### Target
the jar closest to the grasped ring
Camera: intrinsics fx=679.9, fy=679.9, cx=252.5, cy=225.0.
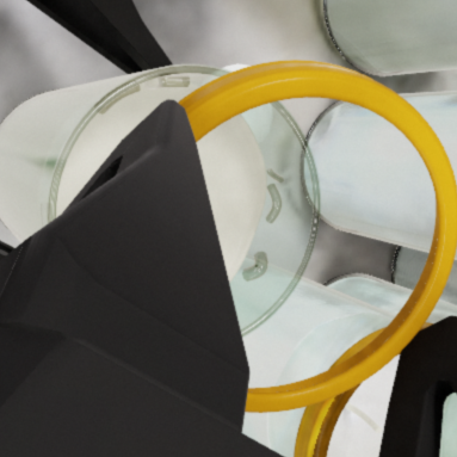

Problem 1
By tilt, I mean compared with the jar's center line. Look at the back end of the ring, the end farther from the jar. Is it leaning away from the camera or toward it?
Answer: Toward it
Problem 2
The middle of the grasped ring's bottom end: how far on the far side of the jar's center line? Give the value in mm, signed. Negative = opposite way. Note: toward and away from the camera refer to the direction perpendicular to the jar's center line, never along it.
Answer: 10.0
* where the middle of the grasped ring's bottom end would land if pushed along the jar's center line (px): [233, 225]
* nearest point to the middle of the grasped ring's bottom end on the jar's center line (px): [243, 228]
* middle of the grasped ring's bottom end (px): [283, 241]
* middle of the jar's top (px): [197, 213]
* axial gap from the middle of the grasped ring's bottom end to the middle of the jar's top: 25.6 mm
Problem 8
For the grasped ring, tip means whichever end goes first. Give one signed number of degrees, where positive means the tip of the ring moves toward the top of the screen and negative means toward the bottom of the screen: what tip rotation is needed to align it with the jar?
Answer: -15
